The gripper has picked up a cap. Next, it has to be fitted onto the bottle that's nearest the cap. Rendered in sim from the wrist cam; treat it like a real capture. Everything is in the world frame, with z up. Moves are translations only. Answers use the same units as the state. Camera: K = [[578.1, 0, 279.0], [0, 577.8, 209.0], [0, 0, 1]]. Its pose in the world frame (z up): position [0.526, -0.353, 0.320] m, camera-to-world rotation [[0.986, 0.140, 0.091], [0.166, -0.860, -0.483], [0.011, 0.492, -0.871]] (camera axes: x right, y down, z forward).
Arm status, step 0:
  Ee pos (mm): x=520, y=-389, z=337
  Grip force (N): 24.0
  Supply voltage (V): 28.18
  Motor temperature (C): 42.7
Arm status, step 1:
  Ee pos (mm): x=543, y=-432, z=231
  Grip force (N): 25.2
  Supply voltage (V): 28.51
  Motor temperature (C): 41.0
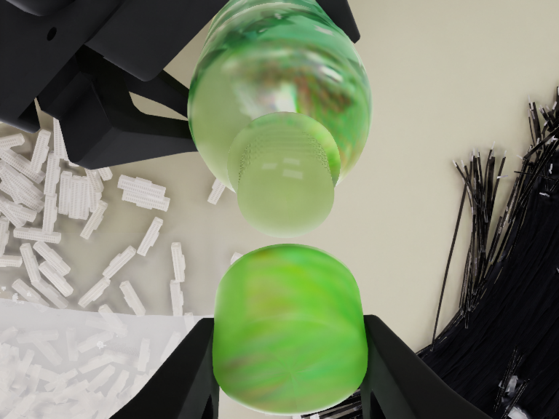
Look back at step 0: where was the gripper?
x=520, y=-389, z=337

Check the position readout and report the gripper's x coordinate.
543
